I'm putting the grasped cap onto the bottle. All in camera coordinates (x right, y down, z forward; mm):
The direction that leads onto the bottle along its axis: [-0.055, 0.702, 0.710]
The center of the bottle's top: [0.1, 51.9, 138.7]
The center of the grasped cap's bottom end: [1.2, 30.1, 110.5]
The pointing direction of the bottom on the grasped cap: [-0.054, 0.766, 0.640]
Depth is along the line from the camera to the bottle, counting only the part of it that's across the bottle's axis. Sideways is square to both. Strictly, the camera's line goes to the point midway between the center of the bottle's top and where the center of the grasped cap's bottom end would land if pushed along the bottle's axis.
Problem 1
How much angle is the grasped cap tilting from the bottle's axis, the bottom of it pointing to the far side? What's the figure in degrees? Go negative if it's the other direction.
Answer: -5
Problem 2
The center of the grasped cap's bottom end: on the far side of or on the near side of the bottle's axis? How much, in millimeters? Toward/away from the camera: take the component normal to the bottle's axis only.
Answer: 4.4 mm to the near side
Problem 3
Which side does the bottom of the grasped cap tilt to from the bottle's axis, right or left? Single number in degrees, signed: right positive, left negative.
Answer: 1
